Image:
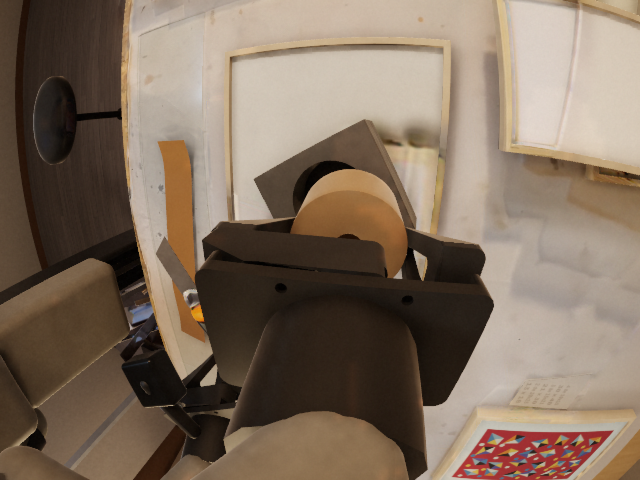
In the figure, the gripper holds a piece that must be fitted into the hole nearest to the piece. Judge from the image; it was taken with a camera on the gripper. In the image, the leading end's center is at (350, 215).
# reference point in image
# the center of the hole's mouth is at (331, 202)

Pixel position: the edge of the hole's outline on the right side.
(374, 206)

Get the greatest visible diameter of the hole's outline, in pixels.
84

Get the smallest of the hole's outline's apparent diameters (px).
79

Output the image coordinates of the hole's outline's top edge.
(332, 160)

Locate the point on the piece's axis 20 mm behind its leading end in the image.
(349, 227)

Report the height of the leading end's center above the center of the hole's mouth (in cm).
3.0

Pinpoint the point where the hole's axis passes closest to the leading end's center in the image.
(320, 212)

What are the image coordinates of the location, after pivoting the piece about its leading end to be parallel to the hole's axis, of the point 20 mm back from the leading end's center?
(343, 223)

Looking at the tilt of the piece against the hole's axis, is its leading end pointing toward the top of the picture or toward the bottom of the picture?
Up

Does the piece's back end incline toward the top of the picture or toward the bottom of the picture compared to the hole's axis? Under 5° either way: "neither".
Down

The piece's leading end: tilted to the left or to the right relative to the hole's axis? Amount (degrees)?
11.0° left

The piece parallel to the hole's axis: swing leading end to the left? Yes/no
No

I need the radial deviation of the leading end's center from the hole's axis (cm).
2.2
